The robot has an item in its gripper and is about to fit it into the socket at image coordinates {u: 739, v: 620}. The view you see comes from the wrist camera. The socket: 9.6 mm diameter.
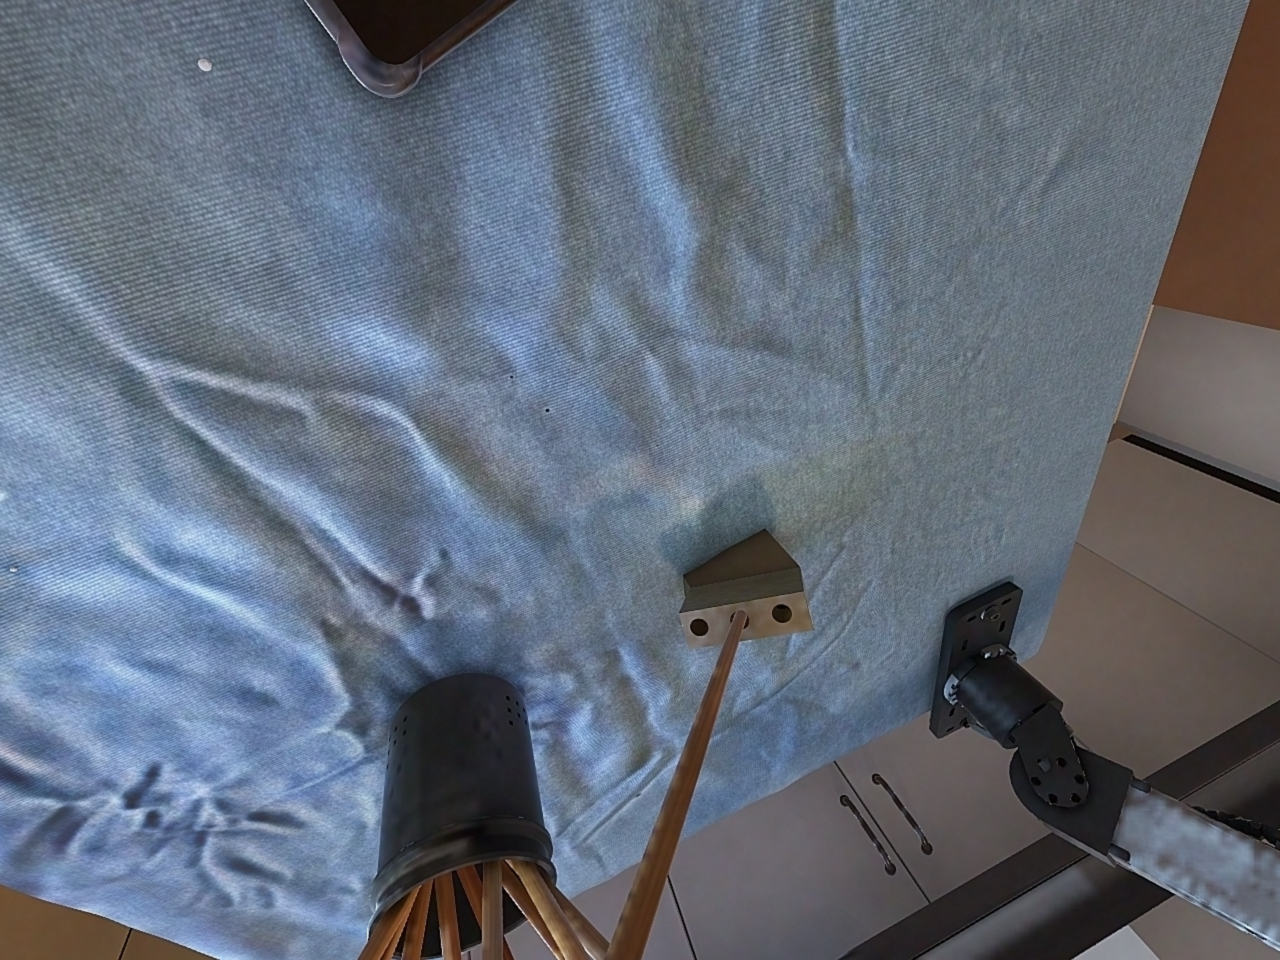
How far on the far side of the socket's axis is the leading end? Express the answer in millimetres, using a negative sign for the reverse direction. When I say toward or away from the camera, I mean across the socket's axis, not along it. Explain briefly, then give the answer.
Leading end at (741, 614), socket at (739, 620)
Gap along the axis ≈ 11.8 mm
Pushed straight in, it lands at (742, 605)
Its miss has a component of 15.8 px toward the camera
Scale that way ≈ 1.88 px/mm
Offset = 15.8 / 1.88 = 8.4 mm
=> -8.4

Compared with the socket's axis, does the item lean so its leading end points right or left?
right

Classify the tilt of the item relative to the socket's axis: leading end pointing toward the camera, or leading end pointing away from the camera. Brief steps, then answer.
If it were straight, the item would be seen about 22° from end-on
It's seen about 30° from end-on
Its back end leans 30 - 22 = 8° away from the camera, so its leading end points toward the camera
=> toward

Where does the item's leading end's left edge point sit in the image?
(735, 612)

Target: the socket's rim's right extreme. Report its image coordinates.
(749, 622)

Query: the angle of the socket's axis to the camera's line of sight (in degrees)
23 degrees
